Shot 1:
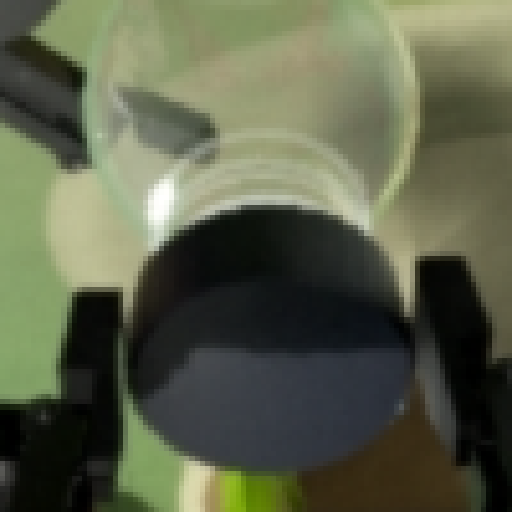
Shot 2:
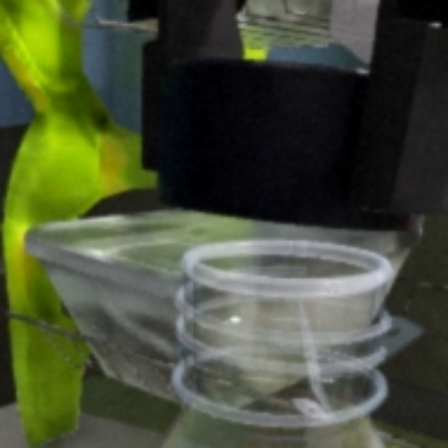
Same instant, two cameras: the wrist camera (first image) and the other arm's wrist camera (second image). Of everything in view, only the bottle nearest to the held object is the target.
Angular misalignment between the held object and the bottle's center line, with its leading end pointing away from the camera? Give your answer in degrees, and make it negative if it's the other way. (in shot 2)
-3
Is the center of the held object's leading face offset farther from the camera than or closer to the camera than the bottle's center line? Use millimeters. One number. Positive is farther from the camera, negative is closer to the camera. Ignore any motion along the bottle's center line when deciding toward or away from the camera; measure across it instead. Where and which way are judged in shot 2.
0
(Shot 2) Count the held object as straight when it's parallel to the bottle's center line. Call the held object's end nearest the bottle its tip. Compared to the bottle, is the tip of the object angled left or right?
Left.
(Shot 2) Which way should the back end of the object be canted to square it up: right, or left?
It should be canted left.
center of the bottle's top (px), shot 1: (266, 287)
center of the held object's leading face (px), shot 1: (266, 309)
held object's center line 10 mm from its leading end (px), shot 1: (269, 350)
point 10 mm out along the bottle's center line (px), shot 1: (269, 322)
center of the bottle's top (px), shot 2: (285, 256)
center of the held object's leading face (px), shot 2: (288, 212)
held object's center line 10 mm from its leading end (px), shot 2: (296, 140)
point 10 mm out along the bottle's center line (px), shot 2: (289, 188)
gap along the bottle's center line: 7 mm
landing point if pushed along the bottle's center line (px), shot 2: (285, 257)
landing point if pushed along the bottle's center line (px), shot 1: (264, 286)
